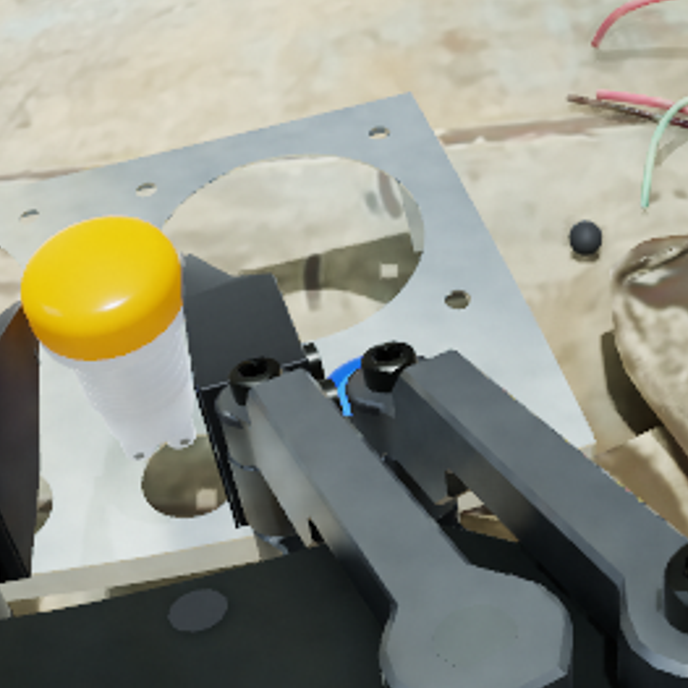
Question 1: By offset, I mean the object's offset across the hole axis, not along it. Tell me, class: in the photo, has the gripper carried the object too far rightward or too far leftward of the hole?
It has carried it too far leftward.
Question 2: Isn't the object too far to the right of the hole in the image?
No
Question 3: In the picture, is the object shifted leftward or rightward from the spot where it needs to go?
It's shifted leftward.
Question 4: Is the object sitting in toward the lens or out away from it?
out
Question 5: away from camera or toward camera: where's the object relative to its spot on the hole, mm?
away from camera, 2.4 mm
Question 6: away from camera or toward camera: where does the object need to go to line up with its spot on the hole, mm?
toward camera, 2.4 mm
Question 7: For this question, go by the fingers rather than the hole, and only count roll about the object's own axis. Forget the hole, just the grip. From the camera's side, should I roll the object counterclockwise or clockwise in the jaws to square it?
clockwise
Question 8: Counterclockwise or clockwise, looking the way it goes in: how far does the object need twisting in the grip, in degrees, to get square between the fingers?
clockwise, 4 degrees
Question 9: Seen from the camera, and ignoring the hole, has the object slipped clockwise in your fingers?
No
